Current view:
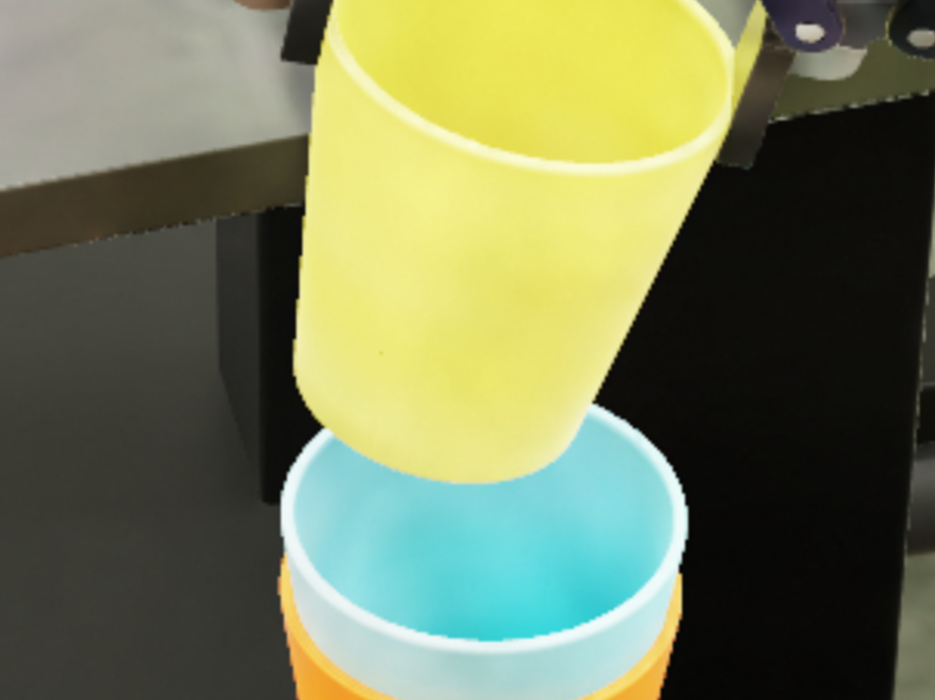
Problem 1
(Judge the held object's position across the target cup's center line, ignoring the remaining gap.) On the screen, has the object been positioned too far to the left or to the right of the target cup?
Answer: It has been positioned too far to the left.
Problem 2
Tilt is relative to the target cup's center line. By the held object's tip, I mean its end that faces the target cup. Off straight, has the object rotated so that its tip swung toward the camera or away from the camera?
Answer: Toward the camera
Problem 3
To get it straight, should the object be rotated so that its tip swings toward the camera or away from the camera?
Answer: Away from the camera
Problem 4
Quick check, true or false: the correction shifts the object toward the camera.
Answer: True
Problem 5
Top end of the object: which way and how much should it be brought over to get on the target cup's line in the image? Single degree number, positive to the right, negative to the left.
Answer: -11°
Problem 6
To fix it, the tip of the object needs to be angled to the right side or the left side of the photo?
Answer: It needs to be angled to the right side.
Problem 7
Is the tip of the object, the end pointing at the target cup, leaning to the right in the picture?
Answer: No
